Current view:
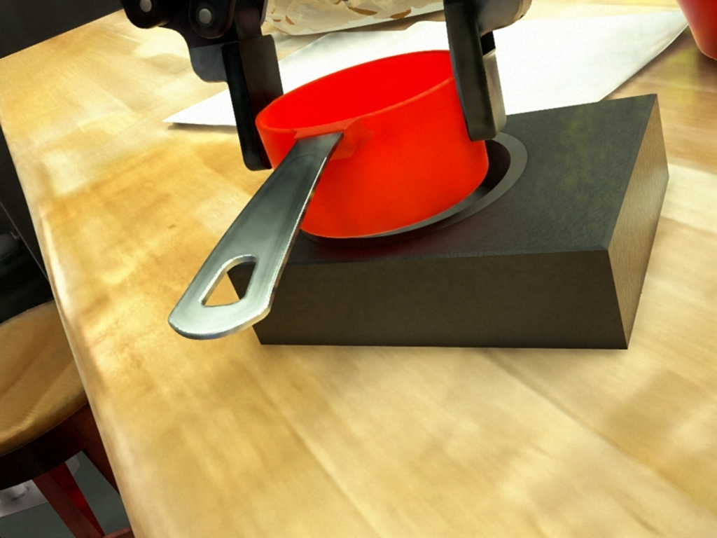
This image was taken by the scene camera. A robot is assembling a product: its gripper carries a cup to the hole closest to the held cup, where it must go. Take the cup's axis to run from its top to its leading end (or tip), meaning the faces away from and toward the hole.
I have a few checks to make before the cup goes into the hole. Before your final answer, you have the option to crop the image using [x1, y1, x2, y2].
[120, 40, 560, 480]
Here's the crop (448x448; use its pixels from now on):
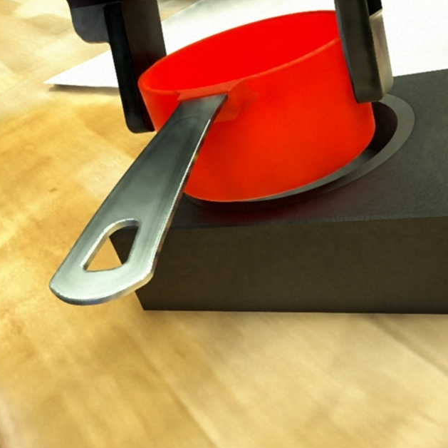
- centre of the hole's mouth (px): [294, 145]
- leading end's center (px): [275, 155]
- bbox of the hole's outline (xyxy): [196, 97, 397, 201]
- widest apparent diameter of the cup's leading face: 204 px
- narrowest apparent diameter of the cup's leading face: 73 px
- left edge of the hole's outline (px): [196, 178]
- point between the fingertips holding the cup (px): [261, 127]
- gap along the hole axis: 5.9 mm
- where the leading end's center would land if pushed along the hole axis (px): [281, 172]
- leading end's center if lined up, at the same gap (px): [288, 128]
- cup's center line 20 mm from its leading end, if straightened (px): [254, 93]
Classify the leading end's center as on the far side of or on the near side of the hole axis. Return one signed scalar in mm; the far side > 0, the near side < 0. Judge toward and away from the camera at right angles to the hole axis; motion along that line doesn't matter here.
-16.1
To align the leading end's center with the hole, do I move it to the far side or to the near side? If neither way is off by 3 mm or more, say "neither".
far side
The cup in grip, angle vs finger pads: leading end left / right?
right
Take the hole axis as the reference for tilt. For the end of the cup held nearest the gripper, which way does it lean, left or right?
right
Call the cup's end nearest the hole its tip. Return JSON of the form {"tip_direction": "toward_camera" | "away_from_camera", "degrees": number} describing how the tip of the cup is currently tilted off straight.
{"tip_direction": "toward_camera", "degrees": 3}
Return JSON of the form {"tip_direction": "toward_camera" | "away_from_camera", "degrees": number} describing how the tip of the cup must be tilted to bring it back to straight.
{"tip_direction": "away_from_camera", "degrees": 3}
